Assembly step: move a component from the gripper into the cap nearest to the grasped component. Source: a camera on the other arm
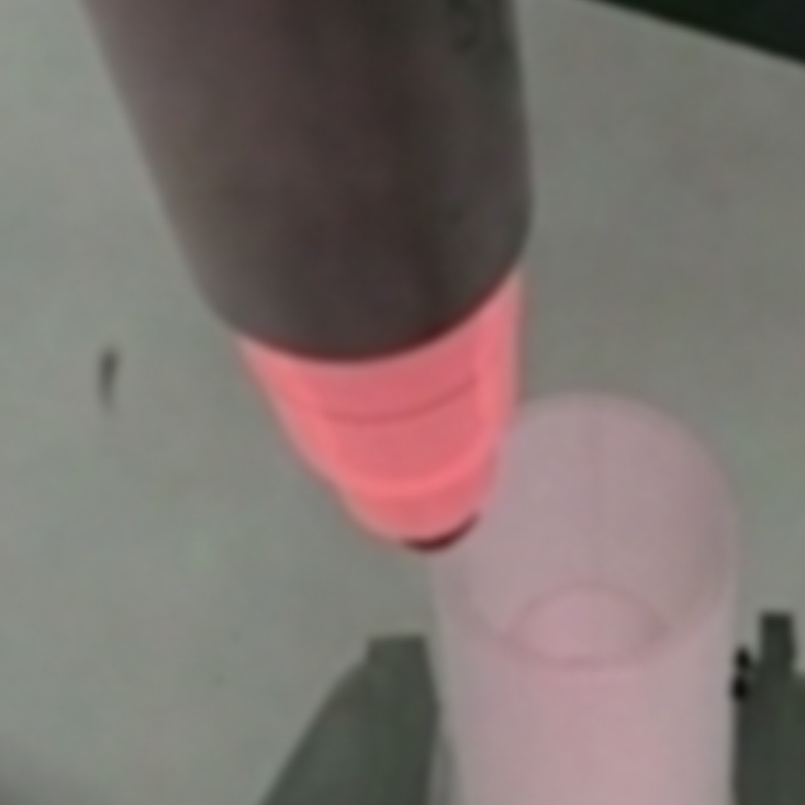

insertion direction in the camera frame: [0.03, 0.47, 0.88]

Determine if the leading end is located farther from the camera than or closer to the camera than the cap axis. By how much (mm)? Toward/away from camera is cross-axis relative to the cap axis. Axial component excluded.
1 mm closer
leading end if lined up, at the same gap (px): (580, 500)
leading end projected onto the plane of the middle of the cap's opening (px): (445, 559)
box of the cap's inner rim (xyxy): [448, 410, 715, 659]
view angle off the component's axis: 22.9°
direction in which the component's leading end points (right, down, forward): [0.05, 0.47, 0.88]

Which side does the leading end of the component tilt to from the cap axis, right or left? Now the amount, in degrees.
1.5° right

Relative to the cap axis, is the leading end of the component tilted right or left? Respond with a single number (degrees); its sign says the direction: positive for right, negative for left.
1.5

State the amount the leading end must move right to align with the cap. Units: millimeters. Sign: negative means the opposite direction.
6

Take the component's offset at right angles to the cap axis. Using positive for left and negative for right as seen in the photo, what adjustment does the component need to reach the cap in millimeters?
-6 mm
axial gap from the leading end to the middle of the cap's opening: 3 mm
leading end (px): (440, 529)
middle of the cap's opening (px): (582, 531)
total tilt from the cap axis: 1.5°
